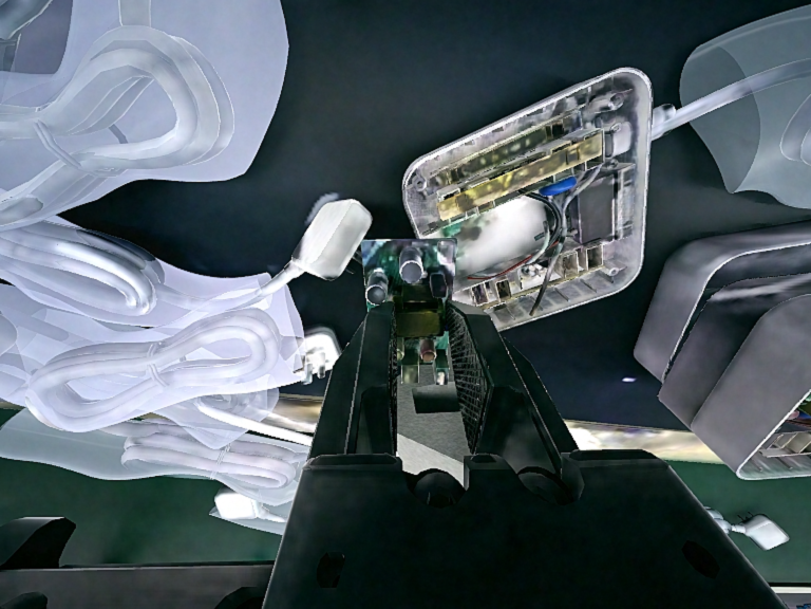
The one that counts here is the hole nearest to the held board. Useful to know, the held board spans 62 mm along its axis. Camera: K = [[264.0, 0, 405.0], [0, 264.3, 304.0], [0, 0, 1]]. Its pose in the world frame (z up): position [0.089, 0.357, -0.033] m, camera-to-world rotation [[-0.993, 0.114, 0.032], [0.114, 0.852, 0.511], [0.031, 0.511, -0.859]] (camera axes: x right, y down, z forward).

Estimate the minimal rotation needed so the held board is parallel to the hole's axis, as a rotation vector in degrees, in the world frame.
[1, 0, 6]
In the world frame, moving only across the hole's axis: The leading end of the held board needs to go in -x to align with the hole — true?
yes
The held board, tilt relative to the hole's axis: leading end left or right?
left
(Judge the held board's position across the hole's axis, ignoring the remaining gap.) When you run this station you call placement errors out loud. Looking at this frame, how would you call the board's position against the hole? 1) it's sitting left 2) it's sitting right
1
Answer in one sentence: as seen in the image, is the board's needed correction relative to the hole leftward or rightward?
Its needed correction is rightward.
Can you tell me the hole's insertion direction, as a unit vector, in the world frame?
[0.00, 1.00, 0.00]
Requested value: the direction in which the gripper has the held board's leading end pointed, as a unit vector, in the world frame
[0.11, 0.99, -0.02]
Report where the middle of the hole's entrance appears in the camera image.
[451, 396]
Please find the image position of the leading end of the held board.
[410, 374]
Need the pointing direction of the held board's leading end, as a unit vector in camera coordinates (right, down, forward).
[0.01, 0.85, 0.53]
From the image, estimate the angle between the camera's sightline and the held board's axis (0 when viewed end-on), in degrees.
43 deg
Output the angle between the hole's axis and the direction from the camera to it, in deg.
40 deg
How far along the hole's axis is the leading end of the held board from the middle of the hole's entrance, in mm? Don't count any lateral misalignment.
16 mm
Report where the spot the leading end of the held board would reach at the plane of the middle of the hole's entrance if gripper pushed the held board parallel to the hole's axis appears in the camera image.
[413, 397]
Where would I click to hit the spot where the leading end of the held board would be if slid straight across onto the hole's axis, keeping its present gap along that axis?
[450, 372]
